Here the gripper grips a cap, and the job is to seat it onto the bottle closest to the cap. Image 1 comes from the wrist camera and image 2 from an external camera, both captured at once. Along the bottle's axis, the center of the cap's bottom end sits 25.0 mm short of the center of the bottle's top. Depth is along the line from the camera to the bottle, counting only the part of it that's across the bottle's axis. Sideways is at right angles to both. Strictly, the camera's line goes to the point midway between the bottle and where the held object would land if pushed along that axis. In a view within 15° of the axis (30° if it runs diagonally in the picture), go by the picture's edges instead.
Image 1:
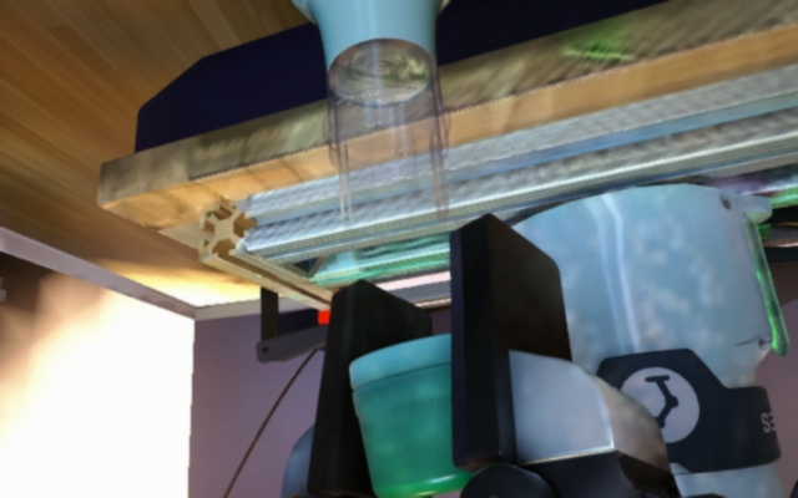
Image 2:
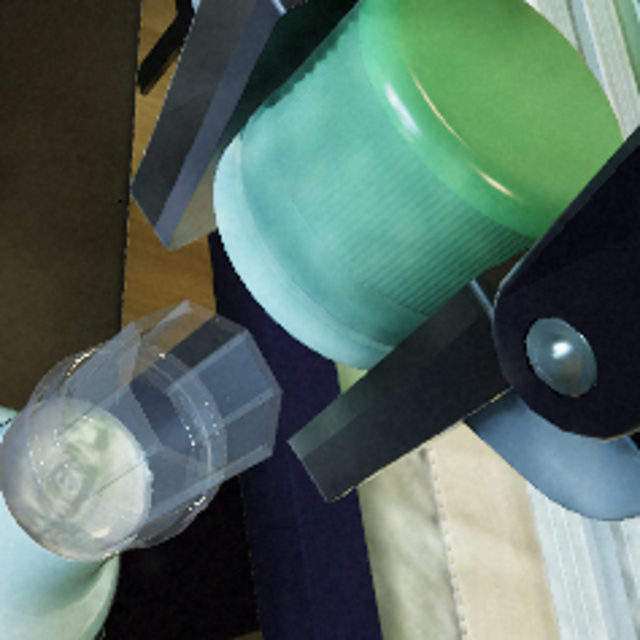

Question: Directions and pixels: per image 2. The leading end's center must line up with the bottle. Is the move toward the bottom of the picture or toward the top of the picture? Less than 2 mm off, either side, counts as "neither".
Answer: Down

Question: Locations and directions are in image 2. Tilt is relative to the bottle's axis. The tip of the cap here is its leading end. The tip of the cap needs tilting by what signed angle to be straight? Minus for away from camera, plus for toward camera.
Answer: -5°

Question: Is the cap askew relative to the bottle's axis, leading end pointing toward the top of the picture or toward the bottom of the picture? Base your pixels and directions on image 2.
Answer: Down

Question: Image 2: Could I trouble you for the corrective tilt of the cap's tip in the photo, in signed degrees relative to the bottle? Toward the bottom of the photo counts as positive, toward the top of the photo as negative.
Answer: -5°

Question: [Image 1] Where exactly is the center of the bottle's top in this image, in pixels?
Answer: [395, 218]

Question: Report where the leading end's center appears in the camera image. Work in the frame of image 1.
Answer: [425, 350]

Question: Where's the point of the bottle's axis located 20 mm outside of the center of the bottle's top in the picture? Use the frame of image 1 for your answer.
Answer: [405, 325]

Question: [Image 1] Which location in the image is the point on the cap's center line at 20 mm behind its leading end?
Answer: [453, 479]

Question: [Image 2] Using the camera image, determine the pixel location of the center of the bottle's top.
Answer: [203, 388]

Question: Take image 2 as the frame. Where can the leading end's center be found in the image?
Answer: [336, 246]

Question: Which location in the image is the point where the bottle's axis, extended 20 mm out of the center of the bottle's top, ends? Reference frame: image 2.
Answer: [318, 307]

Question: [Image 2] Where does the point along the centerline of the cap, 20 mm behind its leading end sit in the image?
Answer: [508, 87]

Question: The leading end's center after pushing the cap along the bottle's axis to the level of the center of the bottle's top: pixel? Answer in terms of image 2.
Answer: [189, 358]

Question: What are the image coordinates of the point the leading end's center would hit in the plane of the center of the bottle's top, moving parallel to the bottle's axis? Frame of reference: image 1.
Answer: [411, 212]
